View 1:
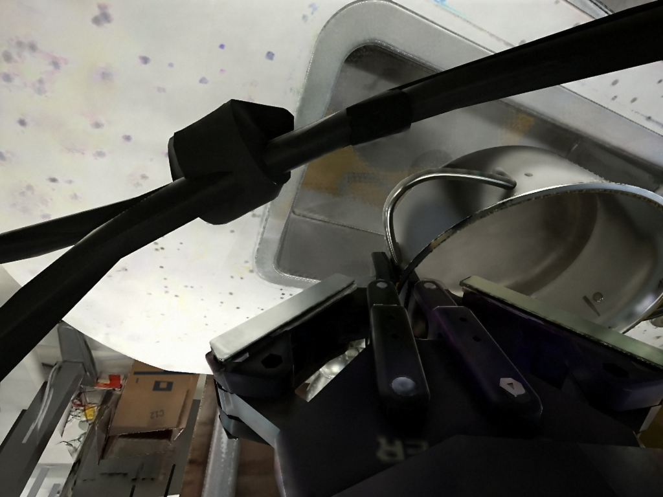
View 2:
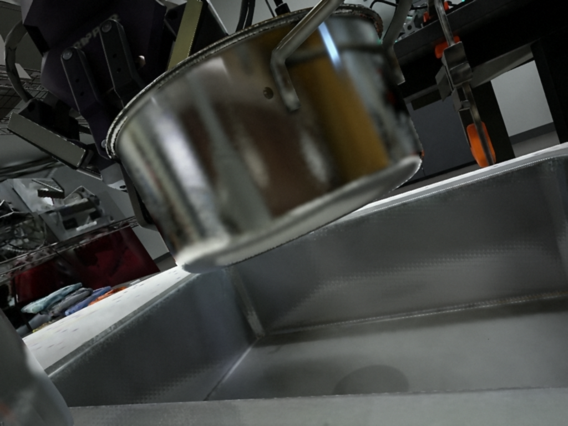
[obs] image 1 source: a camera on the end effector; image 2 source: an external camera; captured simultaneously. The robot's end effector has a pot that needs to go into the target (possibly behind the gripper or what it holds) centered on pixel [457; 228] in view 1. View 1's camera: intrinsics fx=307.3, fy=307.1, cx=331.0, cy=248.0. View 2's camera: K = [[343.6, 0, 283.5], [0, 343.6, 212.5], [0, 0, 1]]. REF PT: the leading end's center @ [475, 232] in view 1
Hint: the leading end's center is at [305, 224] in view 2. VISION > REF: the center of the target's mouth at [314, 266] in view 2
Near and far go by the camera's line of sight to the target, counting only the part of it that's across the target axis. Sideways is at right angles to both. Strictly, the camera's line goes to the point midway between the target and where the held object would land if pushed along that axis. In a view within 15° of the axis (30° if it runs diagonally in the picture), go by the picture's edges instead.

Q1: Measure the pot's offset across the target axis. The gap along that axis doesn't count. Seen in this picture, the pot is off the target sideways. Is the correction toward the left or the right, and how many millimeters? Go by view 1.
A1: Toward the left, 8.2 mm

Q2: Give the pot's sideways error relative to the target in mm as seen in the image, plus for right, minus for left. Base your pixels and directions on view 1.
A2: +8.2 mm

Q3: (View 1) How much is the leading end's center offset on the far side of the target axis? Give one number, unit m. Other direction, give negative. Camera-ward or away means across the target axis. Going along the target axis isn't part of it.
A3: -0.0070

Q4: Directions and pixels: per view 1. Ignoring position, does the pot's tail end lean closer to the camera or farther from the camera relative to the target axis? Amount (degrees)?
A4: 6 degrees closer

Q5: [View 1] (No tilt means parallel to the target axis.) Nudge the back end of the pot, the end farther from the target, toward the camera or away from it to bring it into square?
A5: Away from it
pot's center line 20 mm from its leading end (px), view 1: [488, 252]
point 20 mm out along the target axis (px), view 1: [468, 248]
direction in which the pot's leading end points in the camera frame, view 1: [-0.01, -0.62, 0.78]
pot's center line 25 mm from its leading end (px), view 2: [282, 176]
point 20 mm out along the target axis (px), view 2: [297, 225]
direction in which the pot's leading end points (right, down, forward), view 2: [0.42, 0.91, 0.01]
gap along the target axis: 0.0171 m
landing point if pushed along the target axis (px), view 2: [318, 258]
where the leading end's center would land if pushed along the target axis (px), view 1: [464, 216]
